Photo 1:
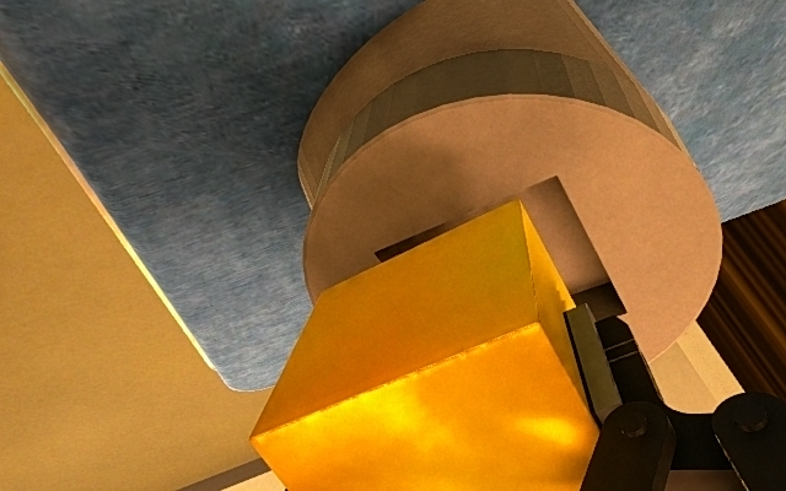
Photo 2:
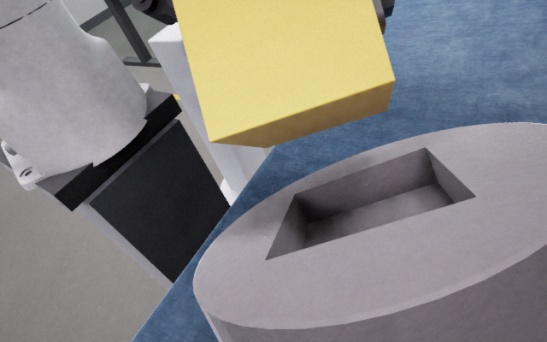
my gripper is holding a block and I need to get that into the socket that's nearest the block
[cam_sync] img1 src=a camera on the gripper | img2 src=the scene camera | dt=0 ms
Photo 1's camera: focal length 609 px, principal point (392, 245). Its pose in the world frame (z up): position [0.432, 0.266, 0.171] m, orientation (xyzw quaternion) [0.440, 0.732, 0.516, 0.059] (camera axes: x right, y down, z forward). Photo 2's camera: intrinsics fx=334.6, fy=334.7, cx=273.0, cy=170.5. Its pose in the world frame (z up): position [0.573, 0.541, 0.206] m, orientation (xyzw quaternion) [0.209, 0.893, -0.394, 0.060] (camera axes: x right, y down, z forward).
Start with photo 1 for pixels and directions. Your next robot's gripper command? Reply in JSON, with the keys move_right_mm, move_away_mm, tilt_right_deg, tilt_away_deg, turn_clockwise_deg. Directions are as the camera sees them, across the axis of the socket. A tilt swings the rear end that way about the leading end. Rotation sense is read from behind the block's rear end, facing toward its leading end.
{"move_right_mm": 13.2, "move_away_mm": 9.5, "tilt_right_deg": 1, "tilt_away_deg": 15, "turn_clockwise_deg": 1}

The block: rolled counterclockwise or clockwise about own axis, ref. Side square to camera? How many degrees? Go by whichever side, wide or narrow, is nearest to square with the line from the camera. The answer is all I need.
counterclockwise, 29°
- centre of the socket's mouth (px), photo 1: (503, 283)
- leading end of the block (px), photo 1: (467, 334)
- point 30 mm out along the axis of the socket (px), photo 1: (508, 344)
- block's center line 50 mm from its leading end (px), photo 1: (462, 442)
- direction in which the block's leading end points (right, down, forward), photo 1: [0.13, -0.41, 0.90]
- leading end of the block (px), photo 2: (312, 124)
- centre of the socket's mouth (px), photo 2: (357, 195)
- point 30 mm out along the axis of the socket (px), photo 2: (330, 129)
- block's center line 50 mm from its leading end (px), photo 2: (282, 19)
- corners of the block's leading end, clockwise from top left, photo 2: (209, 142), (395, 80), (387, 110), (265, 148)
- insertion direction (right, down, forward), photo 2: [0.41, 0.90, 0.17]
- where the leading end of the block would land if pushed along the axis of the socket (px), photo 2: (339, 190)
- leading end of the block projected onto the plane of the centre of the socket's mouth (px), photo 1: (465, 265)

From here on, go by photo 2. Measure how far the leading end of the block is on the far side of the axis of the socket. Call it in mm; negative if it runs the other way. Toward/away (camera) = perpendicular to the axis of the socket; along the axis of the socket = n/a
14.9
